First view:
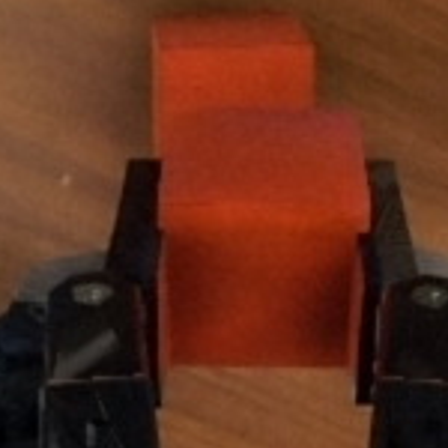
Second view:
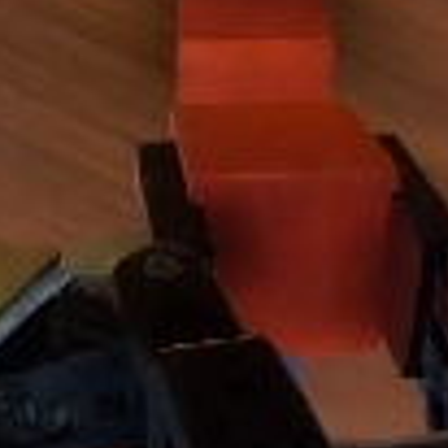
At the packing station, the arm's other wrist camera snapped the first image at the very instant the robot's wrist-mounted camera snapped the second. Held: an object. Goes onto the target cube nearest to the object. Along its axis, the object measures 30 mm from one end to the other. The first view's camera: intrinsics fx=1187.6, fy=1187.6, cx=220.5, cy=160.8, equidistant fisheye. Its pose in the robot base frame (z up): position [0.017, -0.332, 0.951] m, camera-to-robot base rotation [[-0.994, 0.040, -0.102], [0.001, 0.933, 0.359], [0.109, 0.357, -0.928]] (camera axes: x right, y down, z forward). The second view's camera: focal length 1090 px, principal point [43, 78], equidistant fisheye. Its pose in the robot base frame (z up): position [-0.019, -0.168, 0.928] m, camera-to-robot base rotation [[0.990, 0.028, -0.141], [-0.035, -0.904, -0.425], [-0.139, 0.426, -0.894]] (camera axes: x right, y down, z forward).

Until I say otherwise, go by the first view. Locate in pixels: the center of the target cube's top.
[237, 124]

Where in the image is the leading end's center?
[260, 184]

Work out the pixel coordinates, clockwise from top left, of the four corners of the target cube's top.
[158, 48], [317, 44], [312, 195], [161, 201]

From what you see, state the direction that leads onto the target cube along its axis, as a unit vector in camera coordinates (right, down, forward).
[-0.11, -0.36, 0.93]

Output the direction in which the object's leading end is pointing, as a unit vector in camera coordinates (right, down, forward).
[0.02, -0.49, 0.87]

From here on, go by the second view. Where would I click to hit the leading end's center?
[256, 185]

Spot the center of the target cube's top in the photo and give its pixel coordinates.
[252, 111]

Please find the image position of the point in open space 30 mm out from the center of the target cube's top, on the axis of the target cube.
[257, 194]

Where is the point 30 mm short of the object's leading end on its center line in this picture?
[292, 267]

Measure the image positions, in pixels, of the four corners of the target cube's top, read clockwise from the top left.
[176, 35], [335, 39], [322, 181], [173, 177]

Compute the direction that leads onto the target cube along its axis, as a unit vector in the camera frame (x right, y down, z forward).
[0.14, -0.43, 0.89]

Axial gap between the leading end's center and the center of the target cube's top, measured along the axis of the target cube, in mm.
28.1 mm

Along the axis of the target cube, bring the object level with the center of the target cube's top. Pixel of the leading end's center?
[251, 107]

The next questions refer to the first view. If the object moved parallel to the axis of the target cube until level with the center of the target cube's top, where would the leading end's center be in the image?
[239, 127]

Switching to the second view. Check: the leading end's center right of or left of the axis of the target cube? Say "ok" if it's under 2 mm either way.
ok

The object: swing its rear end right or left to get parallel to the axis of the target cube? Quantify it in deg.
Left, 9°

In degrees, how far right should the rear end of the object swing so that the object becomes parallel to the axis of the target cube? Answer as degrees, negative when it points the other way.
-9

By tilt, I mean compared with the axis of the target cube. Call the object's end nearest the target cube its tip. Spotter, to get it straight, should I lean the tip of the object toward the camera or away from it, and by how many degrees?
Toward the camera, 8°

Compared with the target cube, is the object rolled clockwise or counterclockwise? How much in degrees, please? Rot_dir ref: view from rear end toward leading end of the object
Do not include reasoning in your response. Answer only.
0°
